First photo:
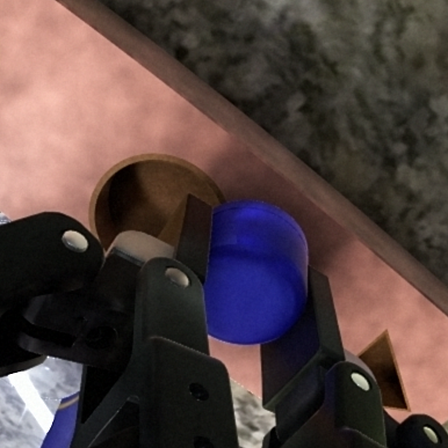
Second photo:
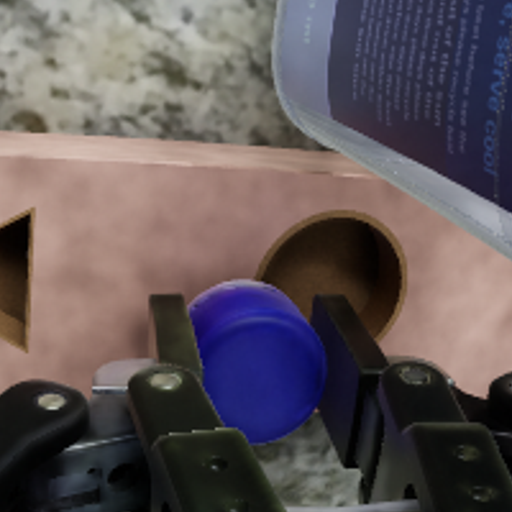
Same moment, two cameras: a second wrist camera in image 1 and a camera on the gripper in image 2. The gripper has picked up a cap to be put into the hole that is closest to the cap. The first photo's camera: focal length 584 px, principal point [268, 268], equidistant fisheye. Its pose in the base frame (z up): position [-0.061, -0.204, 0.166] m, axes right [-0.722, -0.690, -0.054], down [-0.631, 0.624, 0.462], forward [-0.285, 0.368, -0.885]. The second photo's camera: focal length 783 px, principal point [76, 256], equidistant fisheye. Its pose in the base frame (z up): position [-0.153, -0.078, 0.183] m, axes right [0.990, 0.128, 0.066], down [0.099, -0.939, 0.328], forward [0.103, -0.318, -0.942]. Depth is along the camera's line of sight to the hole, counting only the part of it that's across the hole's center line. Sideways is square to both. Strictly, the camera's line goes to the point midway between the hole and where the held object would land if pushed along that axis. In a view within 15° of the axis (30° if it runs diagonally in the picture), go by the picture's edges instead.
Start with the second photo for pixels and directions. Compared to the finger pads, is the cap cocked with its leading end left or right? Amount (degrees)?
2° left
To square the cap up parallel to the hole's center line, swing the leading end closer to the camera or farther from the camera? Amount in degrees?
6° closer
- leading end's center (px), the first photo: [248, 252]
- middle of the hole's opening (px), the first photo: [158, 224]
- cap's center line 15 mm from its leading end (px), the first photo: [243, 285]
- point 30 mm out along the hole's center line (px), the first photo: [128, 277]
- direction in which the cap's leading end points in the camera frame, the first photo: [0.05, -0.56, 0.83]
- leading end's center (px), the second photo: [239, 345]
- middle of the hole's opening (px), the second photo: [332, 292]
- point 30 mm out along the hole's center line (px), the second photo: [385, 348]
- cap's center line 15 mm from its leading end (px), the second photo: [252, 371]
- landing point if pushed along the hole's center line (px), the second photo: [234, 337]
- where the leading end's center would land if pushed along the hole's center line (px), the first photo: [249, 244]
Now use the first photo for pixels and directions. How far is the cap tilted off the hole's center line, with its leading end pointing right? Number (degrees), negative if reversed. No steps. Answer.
-3
